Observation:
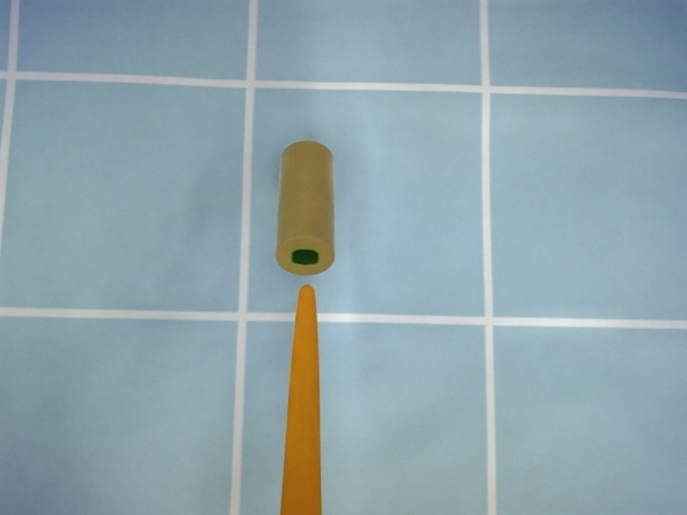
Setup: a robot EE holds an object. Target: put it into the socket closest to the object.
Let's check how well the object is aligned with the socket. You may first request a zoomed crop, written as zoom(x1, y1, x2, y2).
zoom(240, 230, 400, 390)
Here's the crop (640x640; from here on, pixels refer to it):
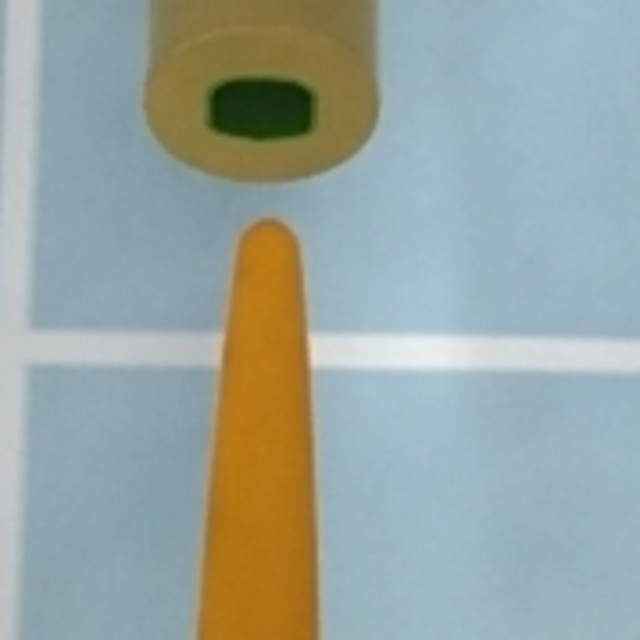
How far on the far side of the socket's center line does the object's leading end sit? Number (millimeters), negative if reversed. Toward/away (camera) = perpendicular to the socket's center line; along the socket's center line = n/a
1
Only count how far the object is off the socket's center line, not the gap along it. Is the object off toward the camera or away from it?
away
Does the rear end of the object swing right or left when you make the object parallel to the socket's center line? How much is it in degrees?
0°
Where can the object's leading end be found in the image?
(269, 223)
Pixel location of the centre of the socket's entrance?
(261, 110)
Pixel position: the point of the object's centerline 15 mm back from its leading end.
(263, 413)
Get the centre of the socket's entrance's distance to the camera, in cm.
21.5 cm
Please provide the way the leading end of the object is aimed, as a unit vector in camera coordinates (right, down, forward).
[-0.01, -0.77, 0.63]
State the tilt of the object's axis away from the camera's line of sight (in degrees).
53
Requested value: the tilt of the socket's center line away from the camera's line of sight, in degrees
50
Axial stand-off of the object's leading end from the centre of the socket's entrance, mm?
9 mm
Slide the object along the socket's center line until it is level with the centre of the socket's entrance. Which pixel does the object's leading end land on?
(271, 119)
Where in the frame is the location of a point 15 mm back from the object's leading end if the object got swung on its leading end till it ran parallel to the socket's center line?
(265, 411)
